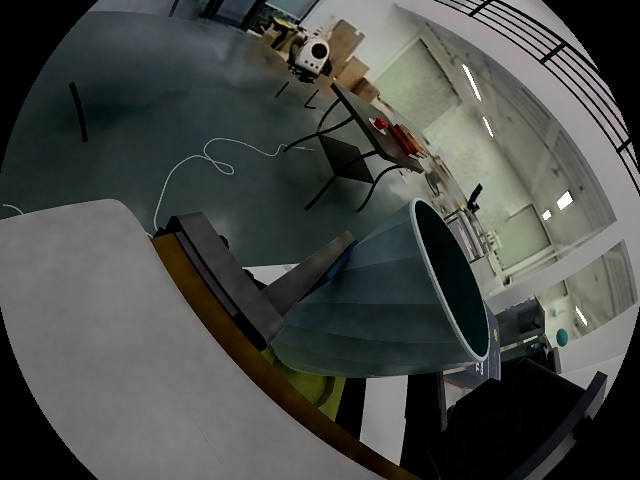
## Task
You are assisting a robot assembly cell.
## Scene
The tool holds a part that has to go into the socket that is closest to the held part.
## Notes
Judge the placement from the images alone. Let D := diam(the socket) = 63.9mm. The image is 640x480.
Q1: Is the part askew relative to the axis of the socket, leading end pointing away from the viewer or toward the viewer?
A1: Toward
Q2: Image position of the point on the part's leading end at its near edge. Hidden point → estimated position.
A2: [269, 336]
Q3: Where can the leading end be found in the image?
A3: [302, 336]
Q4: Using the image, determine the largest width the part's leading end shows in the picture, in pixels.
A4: 71
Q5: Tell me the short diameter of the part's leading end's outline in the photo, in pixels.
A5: 58
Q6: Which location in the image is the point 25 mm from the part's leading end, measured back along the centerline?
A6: [322, 330]
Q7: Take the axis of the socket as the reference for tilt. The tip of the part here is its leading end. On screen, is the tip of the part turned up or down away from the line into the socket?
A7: down
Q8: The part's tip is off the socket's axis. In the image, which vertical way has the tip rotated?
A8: Down
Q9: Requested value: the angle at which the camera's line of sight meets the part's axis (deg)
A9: 37
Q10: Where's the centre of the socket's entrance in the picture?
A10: [305, 376]
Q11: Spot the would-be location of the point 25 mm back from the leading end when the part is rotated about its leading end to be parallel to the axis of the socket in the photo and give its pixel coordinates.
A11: [320, 332]
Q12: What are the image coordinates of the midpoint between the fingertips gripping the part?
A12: [386, 303]
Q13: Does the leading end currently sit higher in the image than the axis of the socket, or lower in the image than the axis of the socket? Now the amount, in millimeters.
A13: 34.1 mm higher
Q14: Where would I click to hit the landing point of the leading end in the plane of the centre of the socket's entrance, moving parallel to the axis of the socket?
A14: [293, 338]
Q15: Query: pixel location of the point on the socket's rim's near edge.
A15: [269, 380]
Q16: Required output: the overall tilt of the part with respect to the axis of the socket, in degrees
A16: 4
